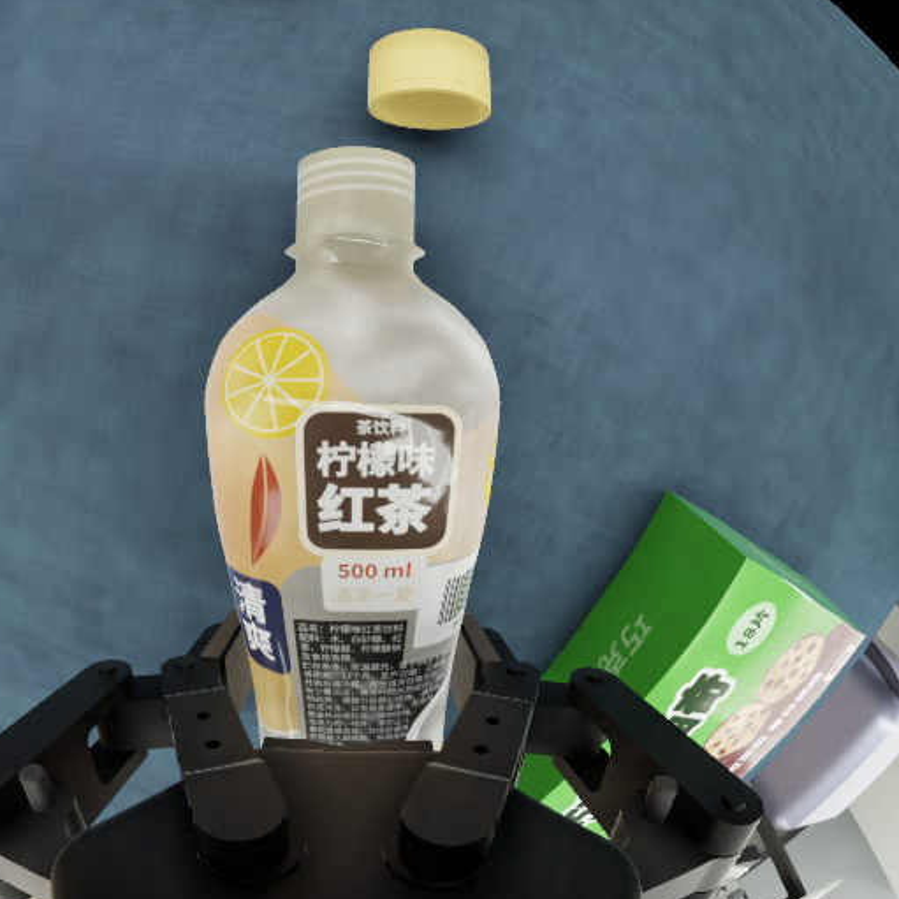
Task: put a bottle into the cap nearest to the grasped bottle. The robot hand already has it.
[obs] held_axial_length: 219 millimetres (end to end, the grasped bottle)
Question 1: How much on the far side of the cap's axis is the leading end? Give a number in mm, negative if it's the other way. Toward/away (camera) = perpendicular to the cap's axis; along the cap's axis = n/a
-14
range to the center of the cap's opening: 13.8 cm
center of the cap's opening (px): (429, 111)
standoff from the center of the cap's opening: 21 mm
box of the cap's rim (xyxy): [376, 91, 482, 127]
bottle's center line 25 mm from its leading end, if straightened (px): (355, 270)
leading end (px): (356, 167)
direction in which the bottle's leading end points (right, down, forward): [0.02, -0.93, -0.37]
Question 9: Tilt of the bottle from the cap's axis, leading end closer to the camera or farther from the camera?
farther
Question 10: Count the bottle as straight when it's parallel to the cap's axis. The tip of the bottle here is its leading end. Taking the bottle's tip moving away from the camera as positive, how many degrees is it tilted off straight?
5°
